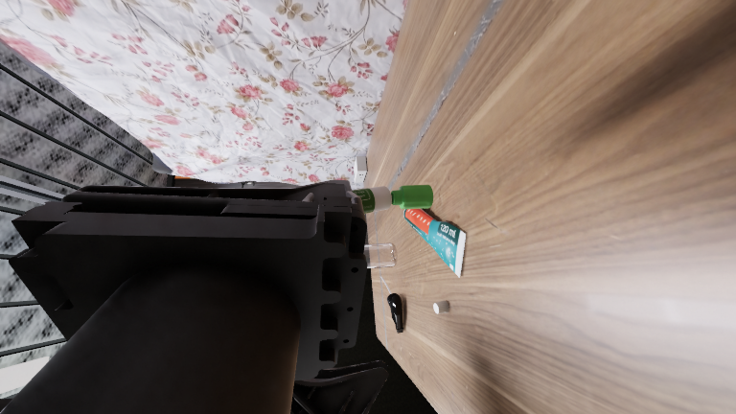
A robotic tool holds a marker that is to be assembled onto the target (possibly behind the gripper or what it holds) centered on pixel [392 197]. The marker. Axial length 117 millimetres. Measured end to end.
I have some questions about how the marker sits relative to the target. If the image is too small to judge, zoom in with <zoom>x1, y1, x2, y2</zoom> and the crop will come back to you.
<zoom>340, 150, 440, 250</zoom>
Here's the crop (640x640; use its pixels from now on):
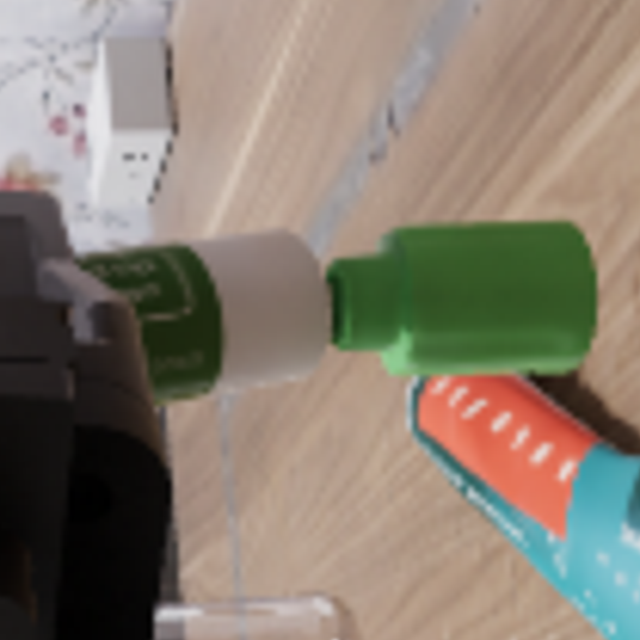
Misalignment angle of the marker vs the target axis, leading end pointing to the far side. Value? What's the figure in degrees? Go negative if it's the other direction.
20
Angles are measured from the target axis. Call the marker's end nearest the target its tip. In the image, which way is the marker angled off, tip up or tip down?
Tip up
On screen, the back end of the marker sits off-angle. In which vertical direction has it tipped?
Down
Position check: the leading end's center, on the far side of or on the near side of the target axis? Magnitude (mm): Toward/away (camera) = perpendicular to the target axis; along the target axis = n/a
Hard to tell from this view: probably between 4.0 mm to the near side and 8.0 mm to the far side. I'd look again from closer, or from another side.
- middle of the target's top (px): [334, 304]
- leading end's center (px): [290, 303]
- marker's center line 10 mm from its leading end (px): [214, 315]
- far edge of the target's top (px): [322, 304]
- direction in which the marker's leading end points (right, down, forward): [0.87, -0.15, 0.47]
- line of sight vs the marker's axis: 57 deg
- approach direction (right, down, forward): [0.99, -0.04, 0.15]
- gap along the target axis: 4.3 mm
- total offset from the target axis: 2.8 mm
